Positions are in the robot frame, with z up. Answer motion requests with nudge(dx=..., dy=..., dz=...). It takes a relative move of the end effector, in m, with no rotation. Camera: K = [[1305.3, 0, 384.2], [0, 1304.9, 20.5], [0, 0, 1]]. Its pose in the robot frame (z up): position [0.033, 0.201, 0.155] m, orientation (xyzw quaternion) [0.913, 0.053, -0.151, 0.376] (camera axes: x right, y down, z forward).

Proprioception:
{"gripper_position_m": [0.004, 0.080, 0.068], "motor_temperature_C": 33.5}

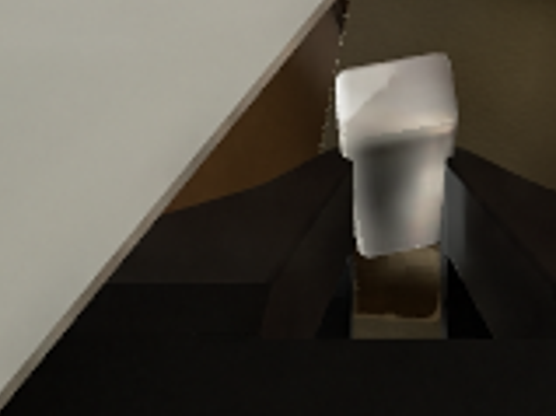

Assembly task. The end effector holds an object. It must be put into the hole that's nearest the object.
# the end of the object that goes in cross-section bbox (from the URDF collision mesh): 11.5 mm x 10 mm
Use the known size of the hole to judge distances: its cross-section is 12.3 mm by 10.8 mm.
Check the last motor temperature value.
33.5 C
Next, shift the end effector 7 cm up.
nudge(dx=0.000, dy=0.000, dz=0.070)
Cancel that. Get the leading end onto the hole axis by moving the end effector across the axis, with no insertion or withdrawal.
nudge(dx=-0.001, dy=0.000, dz=-0.003)
